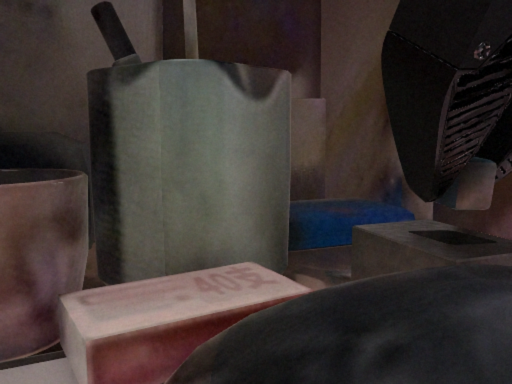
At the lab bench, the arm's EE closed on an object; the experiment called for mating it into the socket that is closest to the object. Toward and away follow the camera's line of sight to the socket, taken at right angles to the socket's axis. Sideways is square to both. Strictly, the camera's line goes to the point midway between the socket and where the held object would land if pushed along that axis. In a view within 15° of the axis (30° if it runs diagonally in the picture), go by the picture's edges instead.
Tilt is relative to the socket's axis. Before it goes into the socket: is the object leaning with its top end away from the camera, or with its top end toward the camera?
toward
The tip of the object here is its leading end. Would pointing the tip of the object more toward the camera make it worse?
No
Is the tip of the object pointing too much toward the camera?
No
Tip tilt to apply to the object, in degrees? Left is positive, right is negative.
-5°
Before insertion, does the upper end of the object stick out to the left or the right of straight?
right
